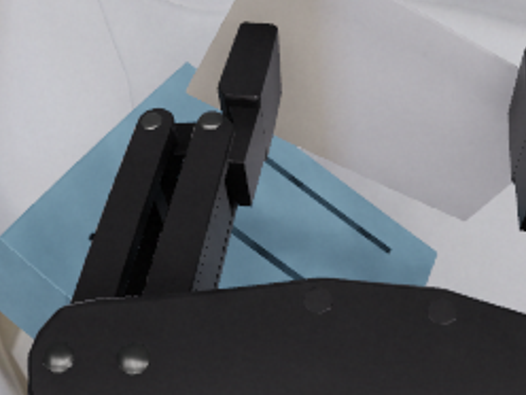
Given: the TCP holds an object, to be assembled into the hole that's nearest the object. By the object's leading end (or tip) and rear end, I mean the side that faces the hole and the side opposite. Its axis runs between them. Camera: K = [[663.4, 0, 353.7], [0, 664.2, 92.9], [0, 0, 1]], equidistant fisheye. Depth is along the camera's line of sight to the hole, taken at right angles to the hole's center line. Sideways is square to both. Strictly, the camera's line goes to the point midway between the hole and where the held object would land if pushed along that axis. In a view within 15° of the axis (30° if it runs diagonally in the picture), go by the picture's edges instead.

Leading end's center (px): (334, 162)
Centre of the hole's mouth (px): (256, 247)
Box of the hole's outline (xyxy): [153, 166, 359, 322]
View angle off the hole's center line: 37°
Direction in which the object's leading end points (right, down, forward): [-0.50, 0.61, 0.61]
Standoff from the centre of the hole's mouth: 52 mm
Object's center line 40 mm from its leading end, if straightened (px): (436, 46)
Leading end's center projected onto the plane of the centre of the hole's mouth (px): (244, 262)
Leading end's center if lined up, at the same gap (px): (345, 146)

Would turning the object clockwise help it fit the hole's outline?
Yes.

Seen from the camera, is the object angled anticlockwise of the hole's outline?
Yes

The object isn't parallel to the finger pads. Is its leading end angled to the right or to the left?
Left

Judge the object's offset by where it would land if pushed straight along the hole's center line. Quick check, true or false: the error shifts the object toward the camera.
True

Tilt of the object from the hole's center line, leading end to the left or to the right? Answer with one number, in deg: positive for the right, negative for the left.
0
